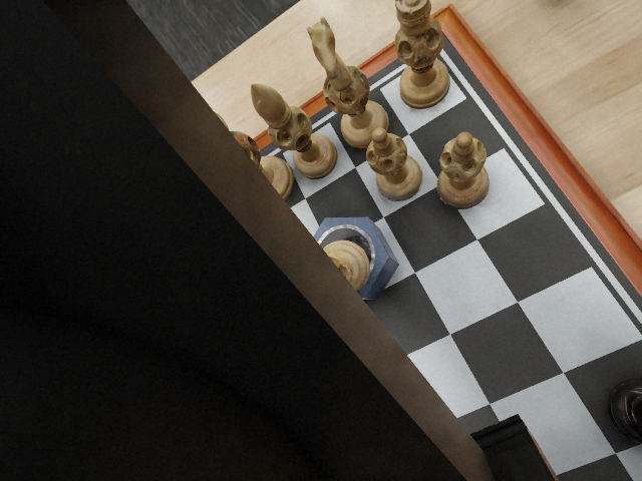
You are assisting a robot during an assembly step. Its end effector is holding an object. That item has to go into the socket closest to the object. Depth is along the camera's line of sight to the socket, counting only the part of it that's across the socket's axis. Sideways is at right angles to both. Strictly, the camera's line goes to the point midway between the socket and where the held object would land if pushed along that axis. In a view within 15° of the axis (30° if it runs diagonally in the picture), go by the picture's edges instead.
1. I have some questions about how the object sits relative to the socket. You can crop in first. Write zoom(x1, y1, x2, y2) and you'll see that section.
zoom(260, 180, 420, 340)
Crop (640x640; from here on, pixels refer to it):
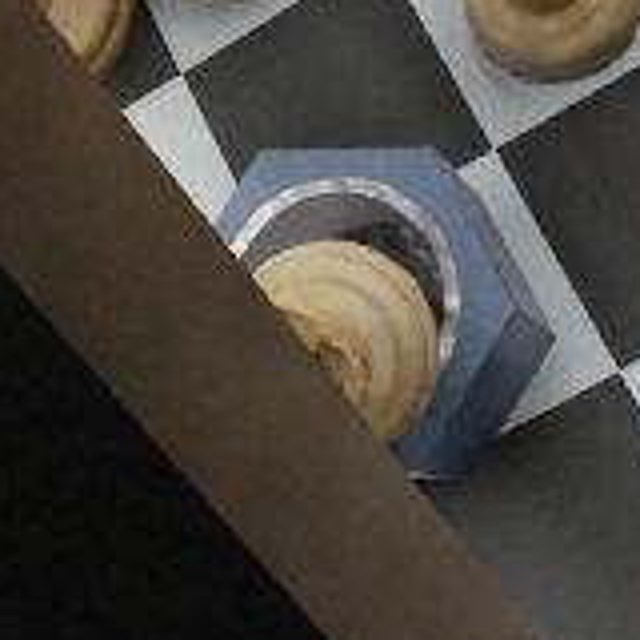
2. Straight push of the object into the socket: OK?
No. Swing the object's rear end 10° toward the top of the picture and 12° to the far side, pivoting on its leading end. Move the object 5.6 mm toward the top of the picture and 4.1 mm to the far side. Then push it straight in.
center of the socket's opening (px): x=334, y=304
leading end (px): x=333, y=349
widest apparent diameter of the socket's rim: 228 px
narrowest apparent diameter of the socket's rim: 214 px
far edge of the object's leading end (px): x=233, y=309
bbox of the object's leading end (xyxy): [230, 240, 440, 456]
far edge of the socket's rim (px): x=237, y=261
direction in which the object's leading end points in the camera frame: [0.23, -0.07, 0.97]
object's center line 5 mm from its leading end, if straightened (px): x=322, y=345
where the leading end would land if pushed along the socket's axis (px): x=344, y=353
